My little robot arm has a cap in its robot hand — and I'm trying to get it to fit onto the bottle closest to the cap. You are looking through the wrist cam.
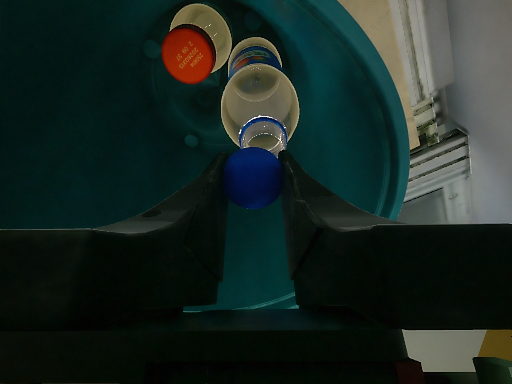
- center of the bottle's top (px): [264, 151]
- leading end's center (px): [252, 173]
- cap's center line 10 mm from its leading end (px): [253, 183]
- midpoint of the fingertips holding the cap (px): [252, 148]
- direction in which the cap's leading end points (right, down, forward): [-0.02, -0.57, 0.82]
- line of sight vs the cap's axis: 31°
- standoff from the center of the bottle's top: 23 mm
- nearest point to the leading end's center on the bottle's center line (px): [266, 172]
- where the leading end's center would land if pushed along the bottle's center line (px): [252, 151]
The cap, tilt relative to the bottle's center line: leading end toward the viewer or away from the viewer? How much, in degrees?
4° away
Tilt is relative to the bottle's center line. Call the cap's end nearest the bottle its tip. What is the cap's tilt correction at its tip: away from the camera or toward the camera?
The tip needs 4° toward the camera.
